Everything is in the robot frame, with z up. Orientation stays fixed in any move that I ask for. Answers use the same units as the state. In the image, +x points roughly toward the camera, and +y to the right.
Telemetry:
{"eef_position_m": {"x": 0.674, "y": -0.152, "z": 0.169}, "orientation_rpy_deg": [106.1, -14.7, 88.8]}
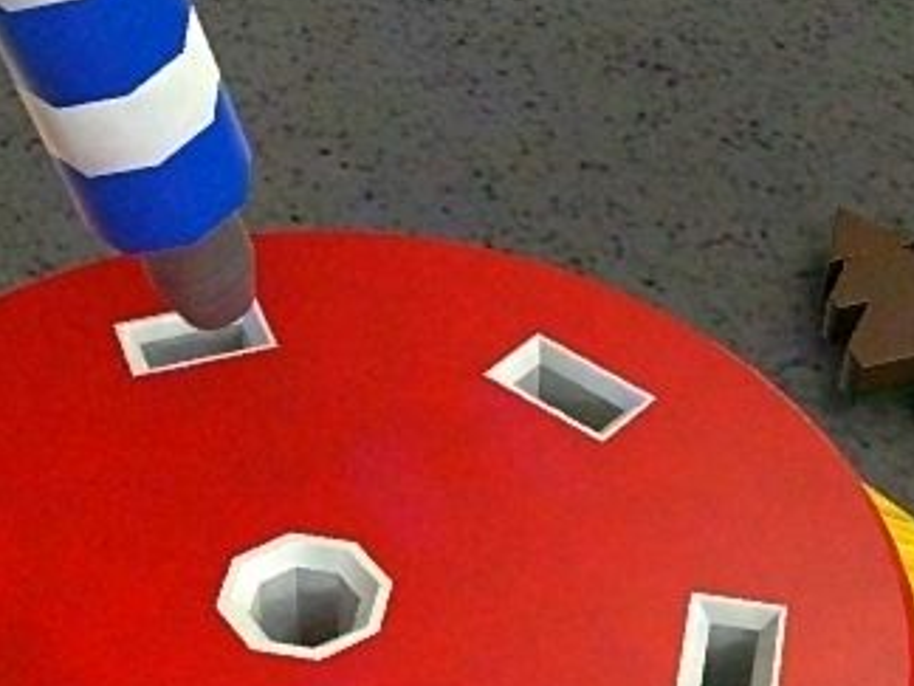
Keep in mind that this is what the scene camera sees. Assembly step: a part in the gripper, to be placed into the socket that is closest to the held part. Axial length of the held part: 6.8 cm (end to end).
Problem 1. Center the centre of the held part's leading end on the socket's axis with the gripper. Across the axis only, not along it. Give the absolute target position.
{"x": 0.676, "y": -0.146, "z": 0.169}
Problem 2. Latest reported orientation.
[106.1, -14.7, 88.8]
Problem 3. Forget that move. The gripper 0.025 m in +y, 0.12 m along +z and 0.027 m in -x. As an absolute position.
{"x": 0.647, "y": -0.127, "z": 0.289}
